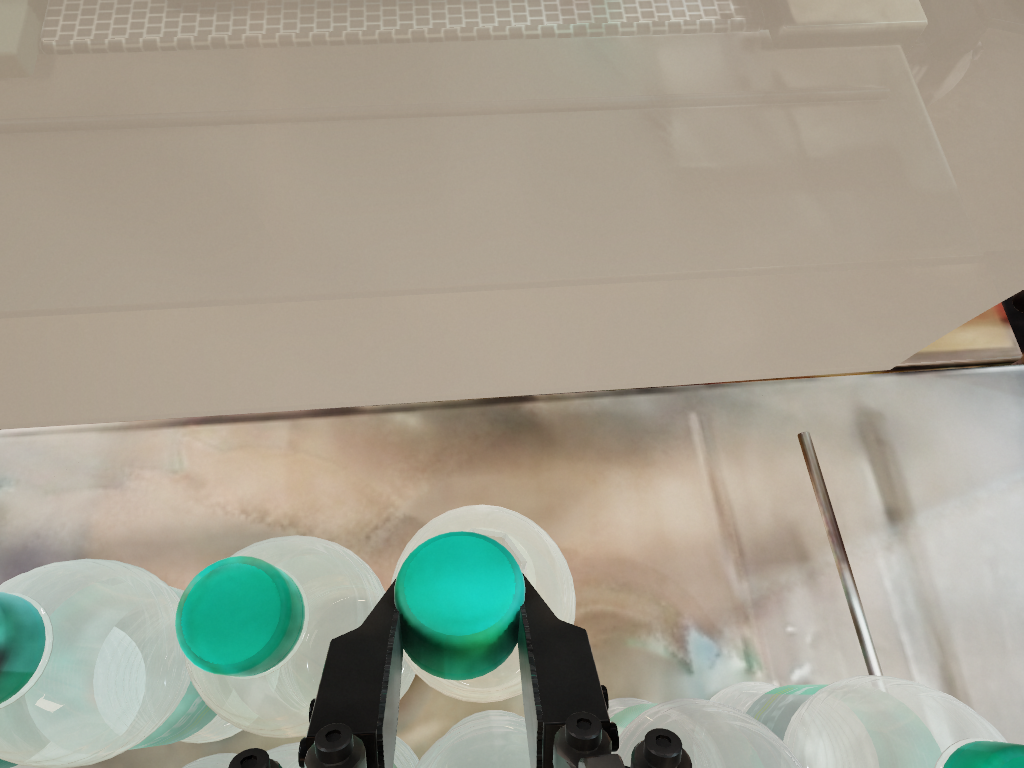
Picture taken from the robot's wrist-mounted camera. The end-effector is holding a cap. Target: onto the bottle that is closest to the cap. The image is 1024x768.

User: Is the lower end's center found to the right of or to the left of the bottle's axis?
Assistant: Left
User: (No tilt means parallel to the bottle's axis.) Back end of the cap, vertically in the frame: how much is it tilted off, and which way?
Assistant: 22°, up
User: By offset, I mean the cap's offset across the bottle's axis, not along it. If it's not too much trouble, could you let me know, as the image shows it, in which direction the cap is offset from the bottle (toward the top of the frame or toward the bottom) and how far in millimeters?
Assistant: Toward the bottom of the frame, 13.8 mm
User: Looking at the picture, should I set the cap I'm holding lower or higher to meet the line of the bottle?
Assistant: higher
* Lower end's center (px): [460, 619]
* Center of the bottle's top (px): [482, 572]
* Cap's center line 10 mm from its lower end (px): [460, 599]
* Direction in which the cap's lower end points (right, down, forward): [-0.05, 0.71, 0.71]
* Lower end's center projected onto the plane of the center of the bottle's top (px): [461, 625]
